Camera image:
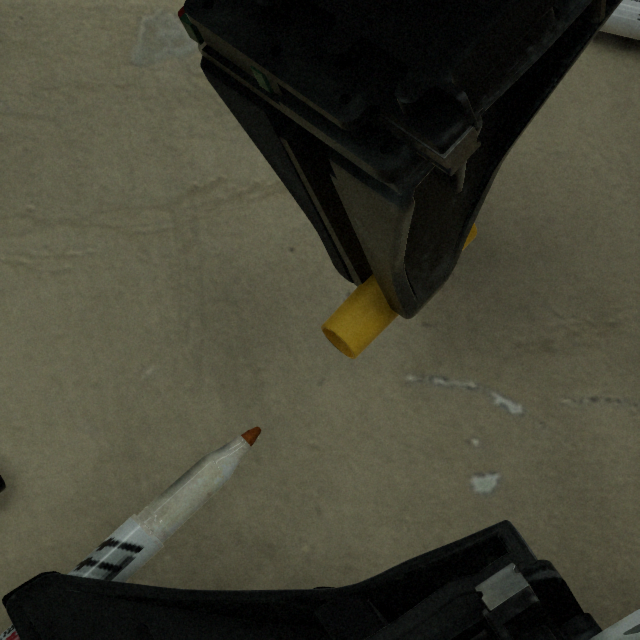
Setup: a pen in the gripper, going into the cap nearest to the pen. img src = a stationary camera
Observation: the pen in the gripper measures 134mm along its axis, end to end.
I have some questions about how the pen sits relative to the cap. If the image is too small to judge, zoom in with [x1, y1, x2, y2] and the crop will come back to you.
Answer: [180, 250, 430, 500]
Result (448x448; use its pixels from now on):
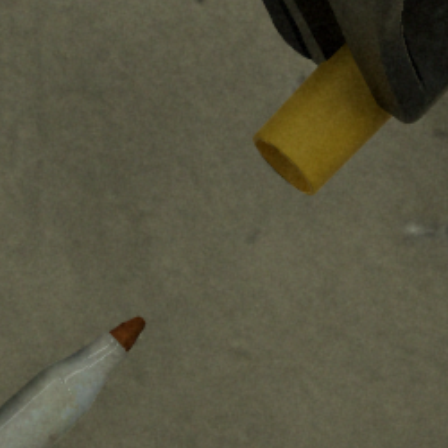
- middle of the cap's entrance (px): [283, 166]
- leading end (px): [143, 318]
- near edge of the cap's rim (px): [288, 160]
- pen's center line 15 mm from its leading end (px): [55, 399]
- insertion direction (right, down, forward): [0.68, -0.70, 0.22]
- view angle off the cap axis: 78 degrees
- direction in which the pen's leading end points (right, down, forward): [0.73, -0.67, 0.16]
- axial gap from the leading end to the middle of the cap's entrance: 27.1 mm
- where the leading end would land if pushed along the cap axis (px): [289, 166]
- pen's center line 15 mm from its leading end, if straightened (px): [61, 404]

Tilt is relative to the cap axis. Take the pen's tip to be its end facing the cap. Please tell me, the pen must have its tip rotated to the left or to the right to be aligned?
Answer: To the left.

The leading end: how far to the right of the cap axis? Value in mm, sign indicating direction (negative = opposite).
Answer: 0.6

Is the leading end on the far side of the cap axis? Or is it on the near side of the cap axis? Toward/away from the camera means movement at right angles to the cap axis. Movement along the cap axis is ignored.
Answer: near side

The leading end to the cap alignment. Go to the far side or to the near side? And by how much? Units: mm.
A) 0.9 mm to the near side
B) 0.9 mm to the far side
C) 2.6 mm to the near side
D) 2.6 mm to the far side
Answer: D
